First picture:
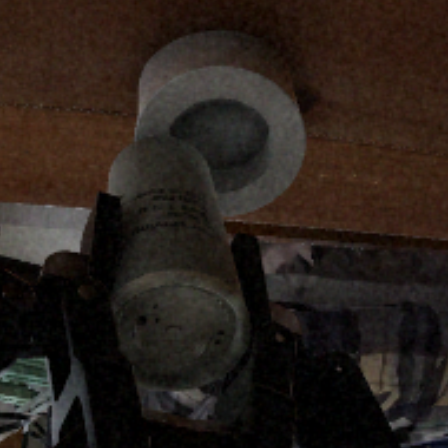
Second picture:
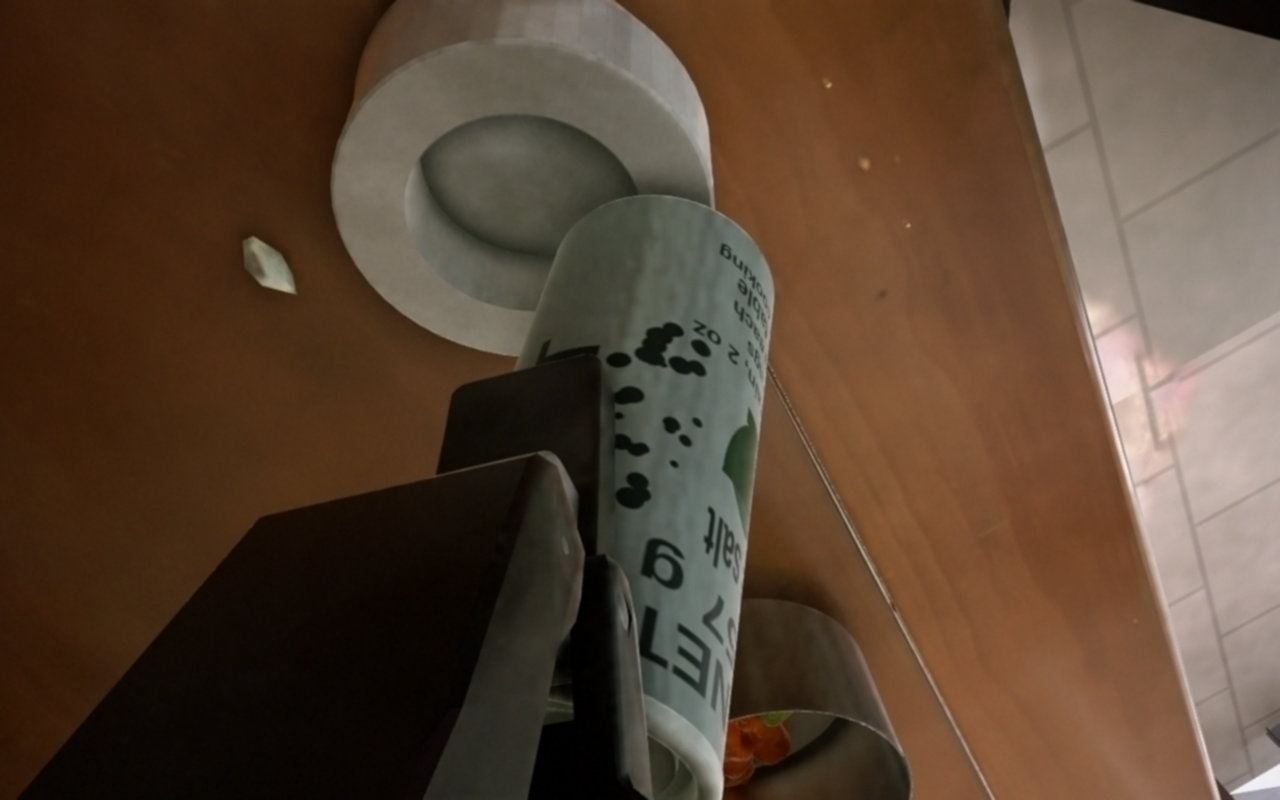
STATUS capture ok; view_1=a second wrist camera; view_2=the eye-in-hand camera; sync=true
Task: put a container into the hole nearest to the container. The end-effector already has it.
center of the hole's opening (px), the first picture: (220, 147)
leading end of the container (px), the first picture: (159, 181)
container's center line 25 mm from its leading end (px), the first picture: (162, 211)
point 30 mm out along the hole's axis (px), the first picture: (222, 189)
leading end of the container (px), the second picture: (663, 286)
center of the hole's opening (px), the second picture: (524, 220)
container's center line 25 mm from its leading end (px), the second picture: (641, 377)
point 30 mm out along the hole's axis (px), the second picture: (509, 331)
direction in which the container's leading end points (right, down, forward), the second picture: [0.16, -0.69, 0.71]
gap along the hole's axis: 5 mm
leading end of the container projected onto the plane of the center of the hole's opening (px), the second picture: (662, 271)
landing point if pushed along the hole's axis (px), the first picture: (160, 175)
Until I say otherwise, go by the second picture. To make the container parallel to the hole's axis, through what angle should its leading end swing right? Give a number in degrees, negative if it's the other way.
-9.3
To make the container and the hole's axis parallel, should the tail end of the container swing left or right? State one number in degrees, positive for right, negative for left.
+9.3
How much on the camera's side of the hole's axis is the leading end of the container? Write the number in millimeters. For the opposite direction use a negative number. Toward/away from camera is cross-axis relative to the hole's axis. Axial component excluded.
-10
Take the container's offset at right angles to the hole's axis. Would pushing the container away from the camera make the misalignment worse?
Yes
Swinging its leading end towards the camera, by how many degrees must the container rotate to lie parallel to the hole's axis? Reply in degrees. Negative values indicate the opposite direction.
+0.6
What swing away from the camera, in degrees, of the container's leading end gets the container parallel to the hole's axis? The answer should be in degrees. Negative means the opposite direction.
-0.6
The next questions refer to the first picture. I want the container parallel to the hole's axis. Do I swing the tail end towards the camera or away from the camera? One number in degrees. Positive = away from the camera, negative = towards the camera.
+6.9
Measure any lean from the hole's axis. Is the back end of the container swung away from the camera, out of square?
No
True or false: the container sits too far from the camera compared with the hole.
True
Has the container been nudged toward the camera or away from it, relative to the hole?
Away from it
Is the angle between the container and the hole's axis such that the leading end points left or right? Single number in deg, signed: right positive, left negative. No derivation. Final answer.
-6.3
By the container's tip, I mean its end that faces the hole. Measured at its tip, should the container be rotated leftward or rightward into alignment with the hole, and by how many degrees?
Rightward, 6.3°
